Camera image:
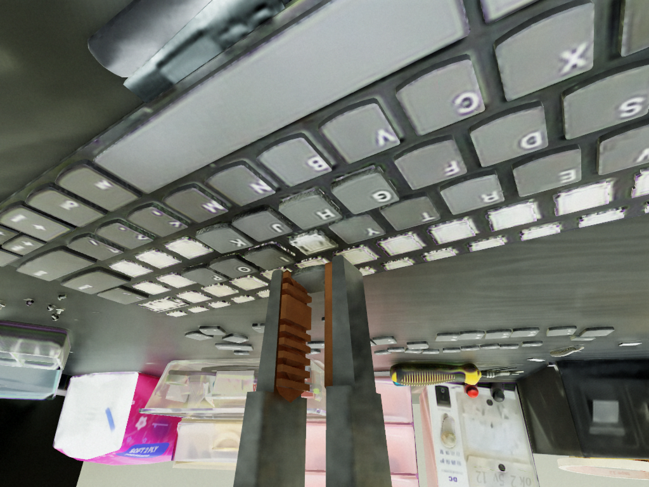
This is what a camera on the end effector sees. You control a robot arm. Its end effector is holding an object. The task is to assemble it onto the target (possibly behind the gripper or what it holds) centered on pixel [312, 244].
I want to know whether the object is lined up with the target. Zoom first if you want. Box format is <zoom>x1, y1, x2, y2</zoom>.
<zoom>270, 210, 380, 320</zoom>
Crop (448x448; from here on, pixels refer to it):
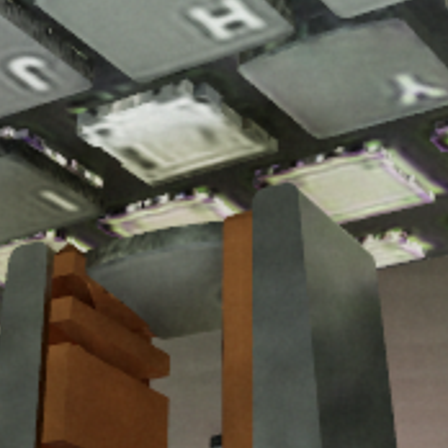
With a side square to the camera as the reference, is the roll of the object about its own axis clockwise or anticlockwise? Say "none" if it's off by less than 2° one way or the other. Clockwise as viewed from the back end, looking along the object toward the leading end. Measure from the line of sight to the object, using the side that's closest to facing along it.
Anticlockwise
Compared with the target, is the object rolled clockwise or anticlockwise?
Clockwise
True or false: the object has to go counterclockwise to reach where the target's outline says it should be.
True.
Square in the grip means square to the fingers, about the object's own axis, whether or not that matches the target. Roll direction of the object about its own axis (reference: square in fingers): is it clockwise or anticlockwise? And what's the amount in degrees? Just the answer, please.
Clockwise, 1°
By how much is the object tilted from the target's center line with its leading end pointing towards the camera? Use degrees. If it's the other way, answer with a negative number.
-4
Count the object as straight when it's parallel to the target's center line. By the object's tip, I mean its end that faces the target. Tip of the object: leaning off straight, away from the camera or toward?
Away
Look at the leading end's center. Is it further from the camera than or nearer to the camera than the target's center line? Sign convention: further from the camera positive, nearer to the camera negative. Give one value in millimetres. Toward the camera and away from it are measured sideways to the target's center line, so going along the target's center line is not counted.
-0.3
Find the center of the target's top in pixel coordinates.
(173, 140)
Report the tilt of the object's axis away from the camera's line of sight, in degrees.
63°
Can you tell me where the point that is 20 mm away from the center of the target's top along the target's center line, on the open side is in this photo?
(164, 350)
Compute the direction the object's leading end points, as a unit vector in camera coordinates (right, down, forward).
[0.04, -0.84, 0.54]
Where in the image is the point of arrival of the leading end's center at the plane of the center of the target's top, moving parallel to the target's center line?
(200, 139)
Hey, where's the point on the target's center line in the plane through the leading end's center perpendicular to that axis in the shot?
(168, 271)
